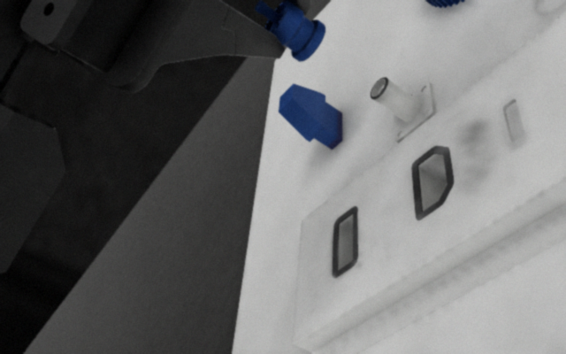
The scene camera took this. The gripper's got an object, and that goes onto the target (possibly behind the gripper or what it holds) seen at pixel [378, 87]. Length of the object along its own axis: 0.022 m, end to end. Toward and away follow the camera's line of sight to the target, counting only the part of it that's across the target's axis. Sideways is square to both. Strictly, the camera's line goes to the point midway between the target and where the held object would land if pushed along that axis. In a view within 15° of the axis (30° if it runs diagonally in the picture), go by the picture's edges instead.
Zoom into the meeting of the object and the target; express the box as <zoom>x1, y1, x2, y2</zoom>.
<zoom>190, 0, 420, 230</zoom>
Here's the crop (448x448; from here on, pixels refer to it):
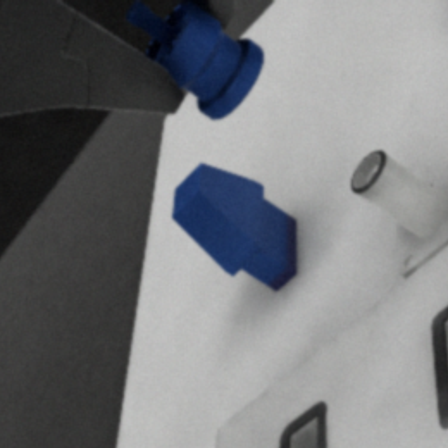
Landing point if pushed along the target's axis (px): (349, 162)
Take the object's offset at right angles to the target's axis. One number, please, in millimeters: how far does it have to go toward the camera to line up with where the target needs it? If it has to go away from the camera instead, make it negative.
+7.6 mm
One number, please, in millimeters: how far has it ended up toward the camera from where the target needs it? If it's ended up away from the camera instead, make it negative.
-7.6 mm
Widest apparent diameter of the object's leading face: 87 px
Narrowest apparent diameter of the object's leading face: 28 px
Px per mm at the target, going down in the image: 6.0
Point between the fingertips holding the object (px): (188, 61)
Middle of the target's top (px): (366, 170)
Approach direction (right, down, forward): [0.80, 0.47, 0.39]
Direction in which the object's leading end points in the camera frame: [0.79, 0.47, 0.40]
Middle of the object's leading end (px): (238, 84)
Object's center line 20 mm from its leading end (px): (142, 16)
